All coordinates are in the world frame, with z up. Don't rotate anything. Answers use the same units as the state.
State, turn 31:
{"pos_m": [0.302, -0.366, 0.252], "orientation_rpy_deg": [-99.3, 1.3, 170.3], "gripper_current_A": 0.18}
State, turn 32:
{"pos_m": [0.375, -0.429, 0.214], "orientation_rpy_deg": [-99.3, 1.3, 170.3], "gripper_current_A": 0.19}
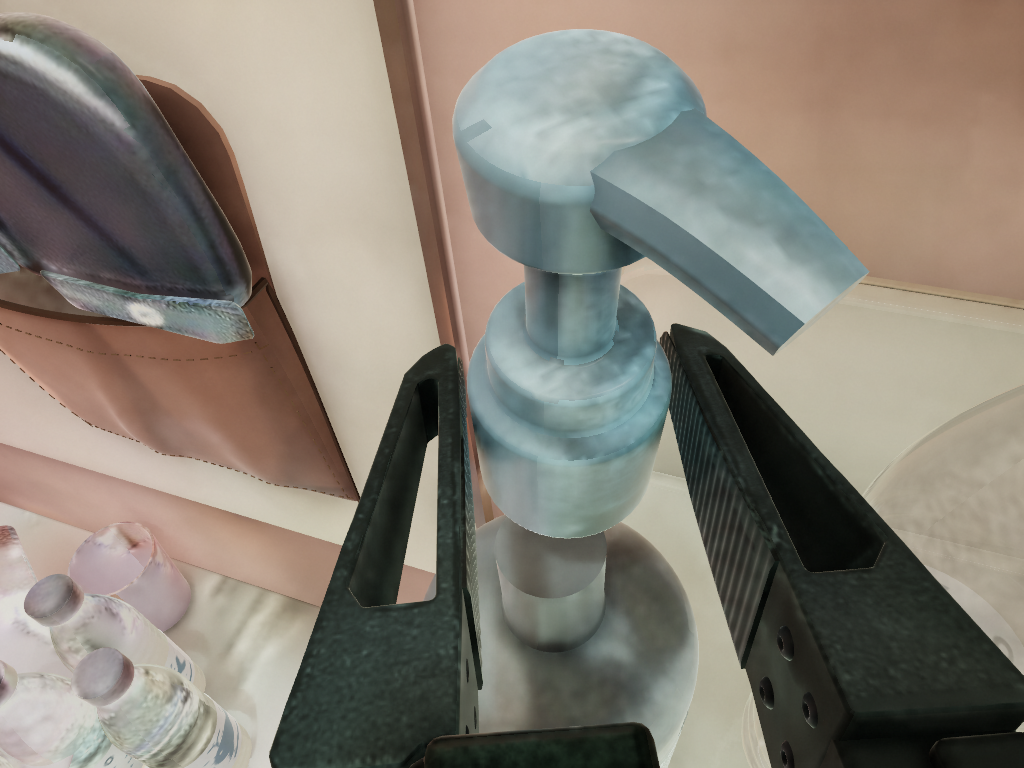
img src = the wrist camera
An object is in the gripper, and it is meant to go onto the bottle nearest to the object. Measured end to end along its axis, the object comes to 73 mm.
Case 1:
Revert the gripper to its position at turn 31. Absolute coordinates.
[0.302, -0.366, 0.252]
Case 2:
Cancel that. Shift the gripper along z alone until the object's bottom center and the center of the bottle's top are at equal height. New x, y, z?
[0.375, -0.429, 0.180]
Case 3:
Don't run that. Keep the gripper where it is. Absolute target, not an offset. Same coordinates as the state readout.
[0.375, -0.429, 0.214]
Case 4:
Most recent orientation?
[-99.3, 1.3, 170.3]
